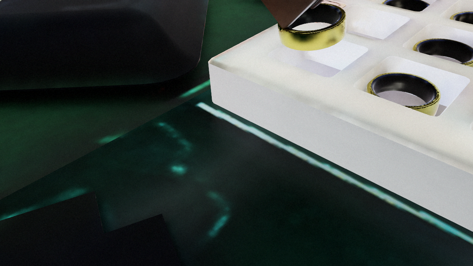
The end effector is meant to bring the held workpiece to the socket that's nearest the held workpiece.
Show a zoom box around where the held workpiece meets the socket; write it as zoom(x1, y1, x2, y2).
zoom(220, 0, 400, 180)
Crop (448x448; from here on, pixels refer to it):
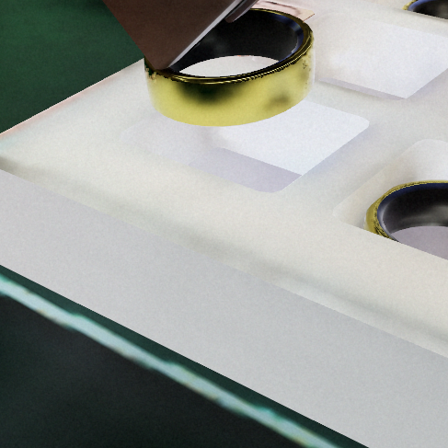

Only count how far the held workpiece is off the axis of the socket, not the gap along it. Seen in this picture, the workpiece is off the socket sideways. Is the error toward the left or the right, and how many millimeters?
Toward the left, 2.5 mm

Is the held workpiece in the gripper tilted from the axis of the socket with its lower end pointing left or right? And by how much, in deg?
right, 7 degrees
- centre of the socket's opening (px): [243, 129]
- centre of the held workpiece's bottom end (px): [229, 88]
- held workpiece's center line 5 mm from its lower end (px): [228, 55]
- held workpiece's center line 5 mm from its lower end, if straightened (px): [232, 55]

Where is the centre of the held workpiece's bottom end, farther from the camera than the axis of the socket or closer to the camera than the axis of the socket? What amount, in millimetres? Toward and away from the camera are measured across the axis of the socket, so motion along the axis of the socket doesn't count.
closer, 1.9 mm

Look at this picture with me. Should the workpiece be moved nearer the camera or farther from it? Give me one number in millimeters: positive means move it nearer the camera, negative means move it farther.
-1.9 mm
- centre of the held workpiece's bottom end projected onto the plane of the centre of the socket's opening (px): [226, 134]
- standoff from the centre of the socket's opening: 7.3 mm

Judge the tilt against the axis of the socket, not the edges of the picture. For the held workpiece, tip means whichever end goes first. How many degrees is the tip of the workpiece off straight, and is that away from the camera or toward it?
3°, away from the camera

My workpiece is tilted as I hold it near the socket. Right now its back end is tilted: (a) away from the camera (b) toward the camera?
b
